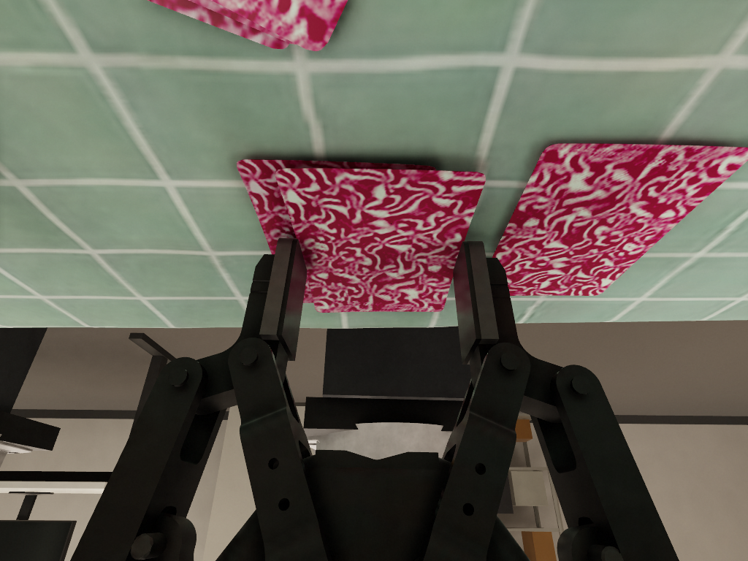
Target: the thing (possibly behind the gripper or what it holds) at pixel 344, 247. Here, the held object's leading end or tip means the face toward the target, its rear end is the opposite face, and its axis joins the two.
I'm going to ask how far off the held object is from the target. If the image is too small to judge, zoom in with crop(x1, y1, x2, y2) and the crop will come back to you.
crop(160, 0, 620, 460)
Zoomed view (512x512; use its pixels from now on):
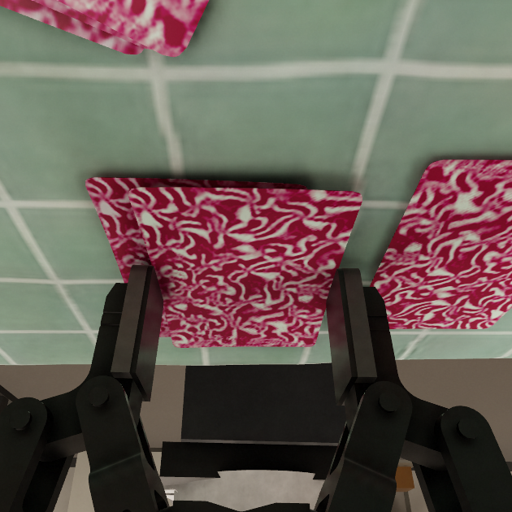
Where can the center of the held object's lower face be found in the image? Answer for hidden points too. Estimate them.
[244, 281]
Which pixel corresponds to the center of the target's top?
[205, 275]
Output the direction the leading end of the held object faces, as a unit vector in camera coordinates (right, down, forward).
[0.02, -0.87, 0.50]
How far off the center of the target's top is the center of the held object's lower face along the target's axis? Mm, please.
4.4 mm
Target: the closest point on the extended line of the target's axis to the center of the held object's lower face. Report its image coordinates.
[204, 286]
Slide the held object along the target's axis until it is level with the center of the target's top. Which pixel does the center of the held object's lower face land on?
[244, 270]
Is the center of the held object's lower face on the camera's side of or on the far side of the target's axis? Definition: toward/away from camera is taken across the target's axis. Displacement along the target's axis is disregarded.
camera's side
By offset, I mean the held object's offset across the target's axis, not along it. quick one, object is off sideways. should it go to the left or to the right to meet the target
to the left
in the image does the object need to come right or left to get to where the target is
left
